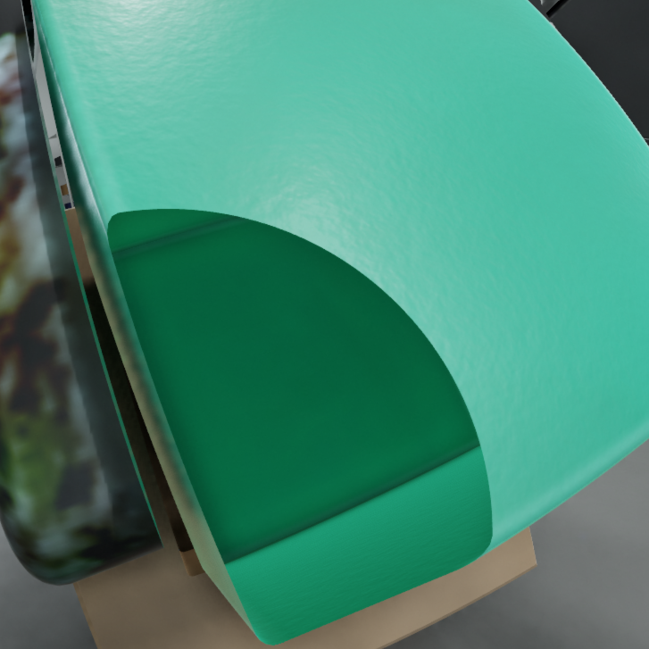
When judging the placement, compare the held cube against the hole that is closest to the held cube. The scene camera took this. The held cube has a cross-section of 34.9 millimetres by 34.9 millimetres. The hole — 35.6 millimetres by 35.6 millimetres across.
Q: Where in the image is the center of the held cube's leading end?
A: (296, 350)
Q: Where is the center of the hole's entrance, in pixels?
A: (291, 376)
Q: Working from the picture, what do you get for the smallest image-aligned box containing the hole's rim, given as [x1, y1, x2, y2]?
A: [98, 215, 460, 577]
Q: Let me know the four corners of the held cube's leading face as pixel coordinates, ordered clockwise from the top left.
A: (88, 261), (361, 190), (486, 442), (203, 572)
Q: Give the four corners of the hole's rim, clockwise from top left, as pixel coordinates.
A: (98, 271), (372, 215), (460, 475), (188, 577)
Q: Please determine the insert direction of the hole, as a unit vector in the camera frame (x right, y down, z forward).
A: [-0.20, 0.09, 0.97]
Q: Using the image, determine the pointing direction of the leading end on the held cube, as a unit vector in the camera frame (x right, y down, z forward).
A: [-0.17, 0.21, 0.96]
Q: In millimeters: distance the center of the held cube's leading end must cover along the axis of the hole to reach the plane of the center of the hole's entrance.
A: 4 mm
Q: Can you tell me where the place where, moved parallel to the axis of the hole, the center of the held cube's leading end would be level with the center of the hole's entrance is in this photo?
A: (285, 358)
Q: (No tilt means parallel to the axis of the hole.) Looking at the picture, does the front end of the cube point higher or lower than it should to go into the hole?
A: lower
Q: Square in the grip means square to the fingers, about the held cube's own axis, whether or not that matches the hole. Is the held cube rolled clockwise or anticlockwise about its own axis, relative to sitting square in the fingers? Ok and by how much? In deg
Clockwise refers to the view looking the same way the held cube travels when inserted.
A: anticlockwise, 1.7°
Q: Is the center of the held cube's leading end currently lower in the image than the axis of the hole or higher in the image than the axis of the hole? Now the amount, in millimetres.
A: higher, 2 mm
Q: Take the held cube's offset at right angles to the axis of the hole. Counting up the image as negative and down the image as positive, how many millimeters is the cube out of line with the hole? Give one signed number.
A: -2 mm
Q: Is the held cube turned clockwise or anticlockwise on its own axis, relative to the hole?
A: anticlockwise
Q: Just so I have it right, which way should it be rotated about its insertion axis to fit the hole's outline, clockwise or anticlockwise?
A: Clockwise
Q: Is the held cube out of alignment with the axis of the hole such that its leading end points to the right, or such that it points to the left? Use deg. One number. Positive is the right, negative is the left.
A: 2.1
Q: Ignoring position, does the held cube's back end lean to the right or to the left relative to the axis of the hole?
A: left
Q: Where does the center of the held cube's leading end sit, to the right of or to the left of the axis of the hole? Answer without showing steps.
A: left
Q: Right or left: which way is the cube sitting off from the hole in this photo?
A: left
